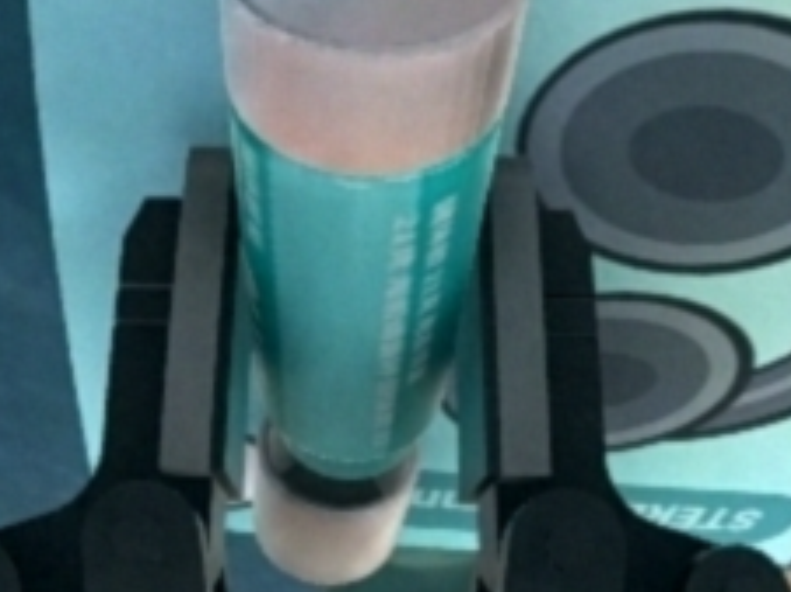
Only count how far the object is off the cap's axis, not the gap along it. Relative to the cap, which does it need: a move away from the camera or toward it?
away
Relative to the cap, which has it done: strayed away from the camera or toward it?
toward
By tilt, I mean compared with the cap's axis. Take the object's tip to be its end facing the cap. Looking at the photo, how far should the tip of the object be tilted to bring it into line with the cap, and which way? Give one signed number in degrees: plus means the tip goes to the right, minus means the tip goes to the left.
-4°
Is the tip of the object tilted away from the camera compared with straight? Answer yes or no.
yes
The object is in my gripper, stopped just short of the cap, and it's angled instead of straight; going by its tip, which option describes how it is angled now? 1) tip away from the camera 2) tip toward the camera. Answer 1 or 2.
1
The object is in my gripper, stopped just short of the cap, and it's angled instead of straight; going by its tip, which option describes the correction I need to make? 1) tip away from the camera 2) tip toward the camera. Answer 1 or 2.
2
